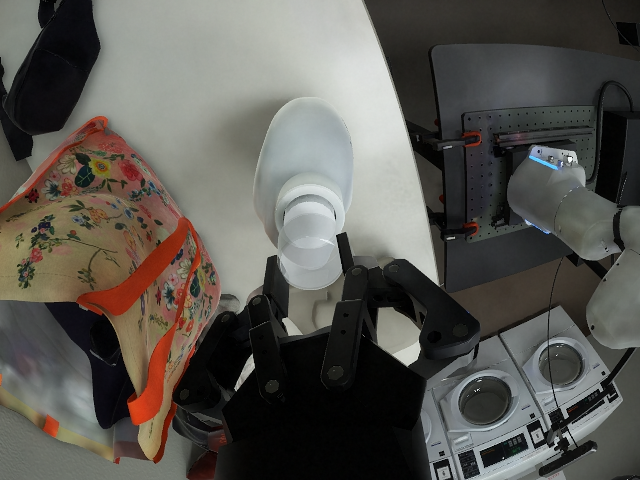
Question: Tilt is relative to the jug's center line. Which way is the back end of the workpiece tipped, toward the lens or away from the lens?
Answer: Away from the lens
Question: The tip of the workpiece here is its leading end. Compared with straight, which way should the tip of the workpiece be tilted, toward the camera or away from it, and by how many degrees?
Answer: Away from the camera, 3°
